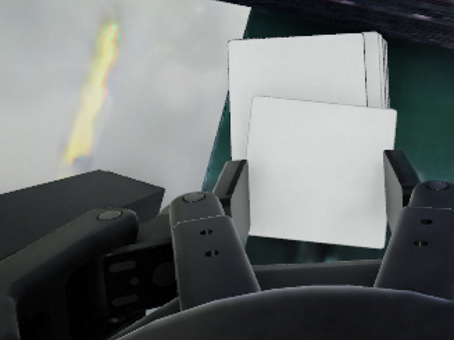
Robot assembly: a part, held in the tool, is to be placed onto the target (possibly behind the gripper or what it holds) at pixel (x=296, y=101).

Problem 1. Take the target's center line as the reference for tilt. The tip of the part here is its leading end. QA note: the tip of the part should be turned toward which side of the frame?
Right
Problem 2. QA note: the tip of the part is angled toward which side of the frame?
Left
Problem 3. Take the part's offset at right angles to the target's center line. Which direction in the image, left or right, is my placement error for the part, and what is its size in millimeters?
Right, 7.7 mm
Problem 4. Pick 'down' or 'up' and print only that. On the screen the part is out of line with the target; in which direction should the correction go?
up
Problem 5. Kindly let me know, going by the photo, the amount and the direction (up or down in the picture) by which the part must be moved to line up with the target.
Up, 22.5 mm
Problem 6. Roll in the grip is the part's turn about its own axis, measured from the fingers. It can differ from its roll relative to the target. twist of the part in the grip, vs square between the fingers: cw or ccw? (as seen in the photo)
cw
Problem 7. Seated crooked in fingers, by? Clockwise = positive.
+9°
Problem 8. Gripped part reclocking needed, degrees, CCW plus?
+9°
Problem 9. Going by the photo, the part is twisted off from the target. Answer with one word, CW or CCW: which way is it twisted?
CW
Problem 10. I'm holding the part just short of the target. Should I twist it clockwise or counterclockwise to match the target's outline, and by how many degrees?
Counterclockwise, 8 degrees.
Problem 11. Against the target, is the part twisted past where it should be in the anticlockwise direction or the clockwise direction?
clockwise
